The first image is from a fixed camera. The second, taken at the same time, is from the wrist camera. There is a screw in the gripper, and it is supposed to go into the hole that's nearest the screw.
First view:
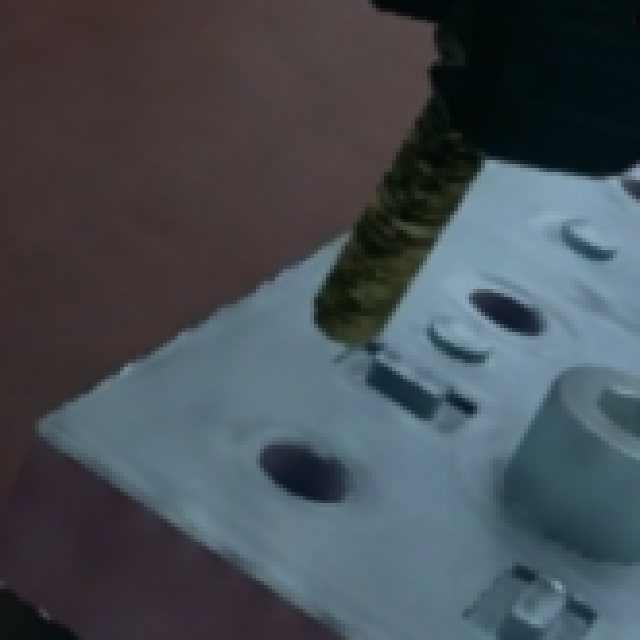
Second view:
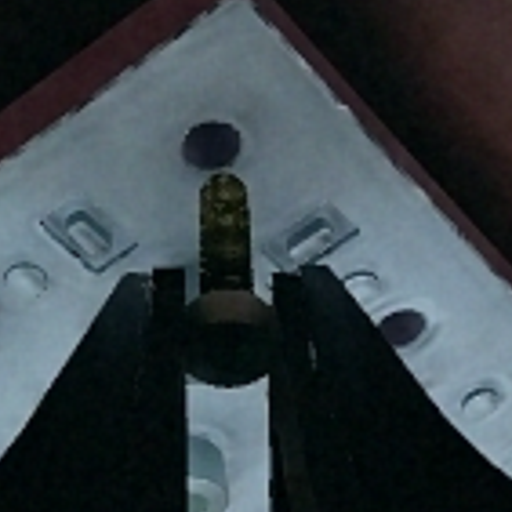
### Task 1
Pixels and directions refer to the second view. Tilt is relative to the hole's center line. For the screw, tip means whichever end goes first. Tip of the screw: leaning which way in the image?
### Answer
Right
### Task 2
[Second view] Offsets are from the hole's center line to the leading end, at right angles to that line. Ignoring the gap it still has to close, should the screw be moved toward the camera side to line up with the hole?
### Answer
No
